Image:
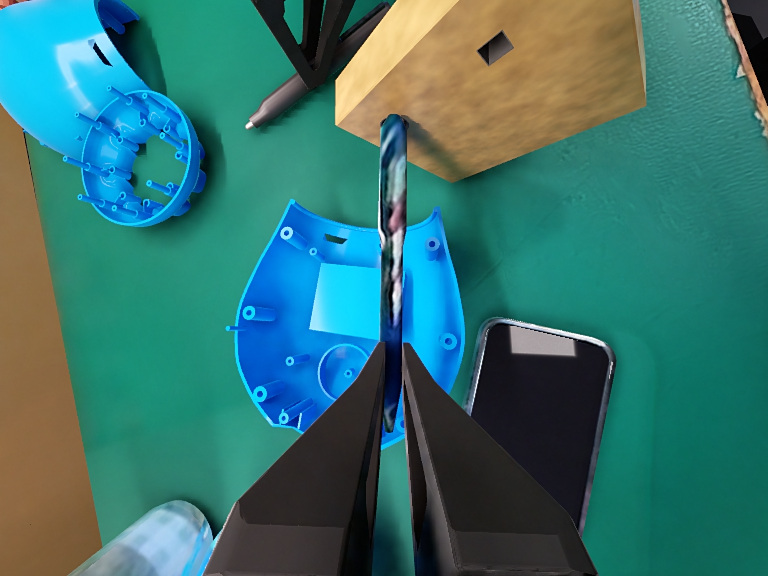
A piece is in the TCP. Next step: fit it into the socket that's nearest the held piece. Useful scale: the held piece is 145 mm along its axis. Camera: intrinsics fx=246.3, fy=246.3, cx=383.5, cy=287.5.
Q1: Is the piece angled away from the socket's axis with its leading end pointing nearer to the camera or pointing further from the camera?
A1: Nearer

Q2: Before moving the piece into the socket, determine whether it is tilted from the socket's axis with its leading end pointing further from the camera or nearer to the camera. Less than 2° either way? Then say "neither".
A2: Nearer

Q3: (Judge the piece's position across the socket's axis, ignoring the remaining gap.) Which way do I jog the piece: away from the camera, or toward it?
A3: away

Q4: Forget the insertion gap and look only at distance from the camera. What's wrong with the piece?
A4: Too close to the camera.

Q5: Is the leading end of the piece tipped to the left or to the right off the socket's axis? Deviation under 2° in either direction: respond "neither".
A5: neither

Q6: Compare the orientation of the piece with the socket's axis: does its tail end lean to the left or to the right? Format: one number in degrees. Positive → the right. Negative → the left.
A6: -1
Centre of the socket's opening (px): (394, 125)
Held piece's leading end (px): (394, 116)
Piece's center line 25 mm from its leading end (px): (393, 173)
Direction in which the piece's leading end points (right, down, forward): [0.01, -1.00, -0.04]
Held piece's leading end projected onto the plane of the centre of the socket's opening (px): (394, 112)
